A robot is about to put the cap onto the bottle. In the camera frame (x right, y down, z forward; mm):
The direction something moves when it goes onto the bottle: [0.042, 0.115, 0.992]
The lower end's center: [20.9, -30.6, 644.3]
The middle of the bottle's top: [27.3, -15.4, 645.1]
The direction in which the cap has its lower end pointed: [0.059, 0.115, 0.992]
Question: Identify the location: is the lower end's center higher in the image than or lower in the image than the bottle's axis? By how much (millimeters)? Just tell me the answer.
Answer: 15.0 mm higher
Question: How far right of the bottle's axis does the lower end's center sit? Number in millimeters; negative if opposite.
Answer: -6.3
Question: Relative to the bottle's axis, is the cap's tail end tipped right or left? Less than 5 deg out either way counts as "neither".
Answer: neither
